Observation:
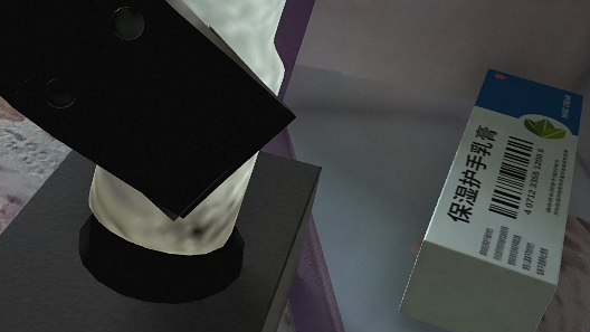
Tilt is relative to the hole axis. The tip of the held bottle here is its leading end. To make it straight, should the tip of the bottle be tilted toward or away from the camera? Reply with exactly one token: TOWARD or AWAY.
AWAY
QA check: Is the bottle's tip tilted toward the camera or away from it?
The tip is tilted 15° toward the camera.
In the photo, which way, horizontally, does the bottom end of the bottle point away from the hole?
Left
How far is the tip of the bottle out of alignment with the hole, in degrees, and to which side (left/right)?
10 degrees, left
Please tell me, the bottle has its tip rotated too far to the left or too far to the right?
Too far to the left.
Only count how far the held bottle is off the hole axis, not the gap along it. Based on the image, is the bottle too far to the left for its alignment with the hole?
Yes
